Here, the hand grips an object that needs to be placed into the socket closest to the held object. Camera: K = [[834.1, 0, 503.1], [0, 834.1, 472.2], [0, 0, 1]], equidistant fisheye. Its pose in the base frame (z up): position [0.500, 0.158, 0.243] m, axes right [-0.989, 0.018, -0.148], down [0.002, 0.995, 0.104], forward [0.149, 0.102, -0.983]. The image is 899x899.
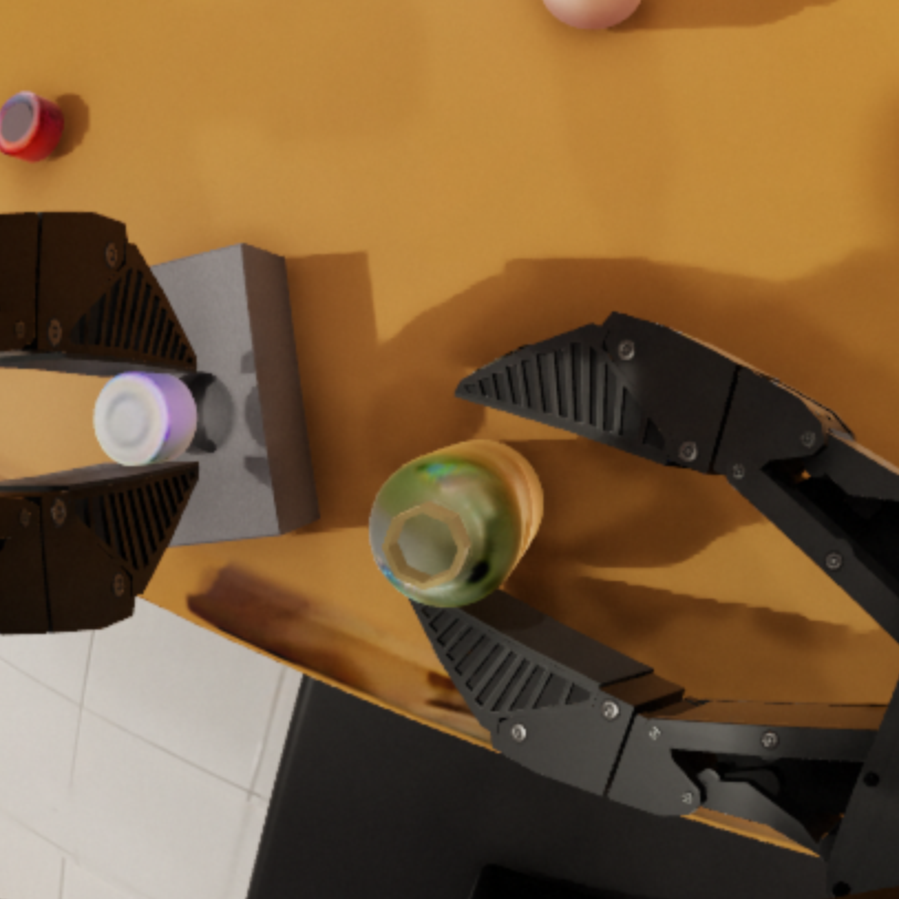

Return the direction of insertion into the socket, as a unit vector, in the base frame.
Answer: [0.00, 0.00, -1.00]

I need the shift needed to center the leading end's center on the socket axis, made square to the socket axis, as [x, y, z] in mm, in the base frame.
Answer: [2.9, -0.1, 0.0]

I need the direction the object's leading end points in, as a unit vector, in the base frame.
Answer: [0.02, 0.02, -1.00]

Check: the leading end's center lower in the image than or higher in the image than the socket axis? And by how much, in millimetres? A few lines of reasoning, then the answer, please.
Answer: Leading end at [160, 417], socket at [197, 413]
Gap along the axis ≈ 25.1 mm
Pushed straight in, it lands at [206, 413]
Its miss has a component of 0.8 px toward the bottom of the picture
Scale that way ≈ 3.51 px/mm
Offset = 0.8 / 3.51 = 0.2 mm
=> Lower, 0.2 mm

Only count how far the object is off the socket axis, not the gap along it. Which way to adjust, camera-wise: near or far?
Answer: Far.

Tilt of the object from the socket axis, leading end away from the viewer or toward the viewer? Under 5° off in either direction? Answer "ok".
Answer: ok
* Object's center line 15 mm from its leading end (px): [129, 419]
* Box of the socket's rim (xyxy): [163, 371, 234, 455]
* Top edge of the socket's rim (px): [195, 371]
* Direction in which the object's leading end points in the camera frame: [0.13, -0.09, 0.99]
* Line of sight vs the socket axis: 30°
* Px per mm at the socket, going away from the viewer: 3.0
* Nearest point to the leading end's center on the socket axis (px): [151, 417]
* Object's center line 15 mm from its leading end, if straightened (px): [128, 420]
